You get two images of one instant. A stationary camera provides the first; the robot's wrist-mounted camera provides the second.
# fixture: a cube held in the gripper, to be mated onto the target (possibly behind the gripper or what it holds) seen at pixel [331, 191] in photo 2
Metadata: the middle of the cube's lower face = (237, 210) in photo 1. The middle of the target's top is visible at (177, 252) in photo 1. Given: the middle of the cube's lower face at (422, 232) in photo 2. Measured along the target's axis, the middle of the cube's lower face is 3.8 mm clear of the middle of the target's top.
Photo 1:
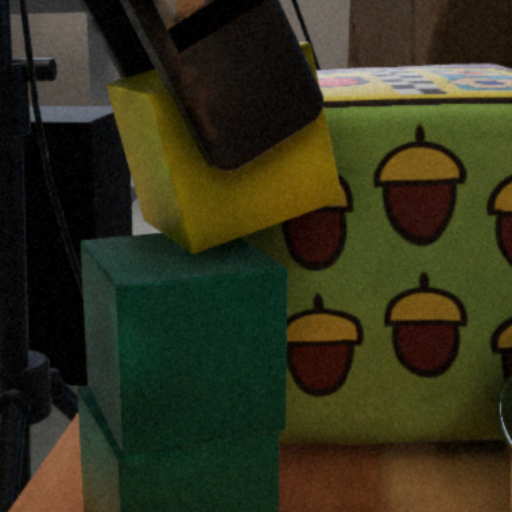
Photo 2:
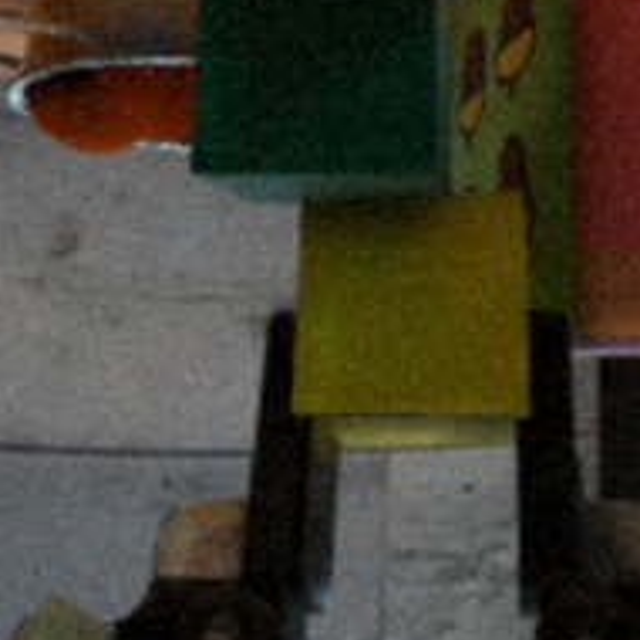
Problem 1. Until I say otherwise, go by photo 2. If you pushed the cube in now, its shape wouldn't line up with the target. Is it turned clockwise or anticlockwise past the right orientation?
It's turned anticlockwise past it.
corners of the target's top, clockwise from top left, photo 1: (78, 239), (225, 224), (289, 267), (116, 287)
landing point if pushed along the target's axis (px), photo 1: (237, 229)
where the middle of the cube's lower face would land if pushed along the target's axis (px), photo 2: (422, 205)
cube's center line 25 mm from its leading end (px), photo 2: (422, 406)
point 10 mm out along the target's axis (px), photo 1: (175, 197)
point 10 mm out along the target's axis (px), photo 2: (330, 269)
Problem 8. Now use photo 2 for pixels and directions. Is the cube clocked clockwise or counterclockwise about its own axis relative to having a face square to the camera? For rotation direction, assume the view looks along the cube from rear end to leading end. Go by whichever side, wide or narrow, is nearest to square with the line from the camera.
counterclockwise
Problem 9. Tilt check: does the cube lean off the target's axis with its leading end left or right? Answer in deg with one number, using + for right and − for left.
1
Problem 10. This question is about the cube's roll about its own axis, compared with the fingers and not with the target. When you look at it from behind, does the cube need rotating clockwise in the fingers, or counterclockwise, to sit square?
clockwise
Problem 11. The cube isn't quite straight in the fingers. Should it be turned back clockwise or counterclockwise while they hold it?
It should be turned back clockwise, 2 degrees.
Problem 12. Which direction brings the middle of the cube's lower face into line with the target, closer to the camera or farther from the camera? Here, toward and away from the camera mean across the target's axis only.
closer
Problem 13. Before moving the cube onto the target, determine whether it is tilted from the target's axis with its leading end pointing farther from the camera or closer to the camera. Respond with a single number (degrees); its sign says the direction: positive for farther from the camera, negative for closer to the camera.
13
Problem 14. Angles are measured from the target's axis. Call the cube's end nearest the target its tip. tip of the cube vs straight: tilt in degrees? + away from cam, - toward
+13°
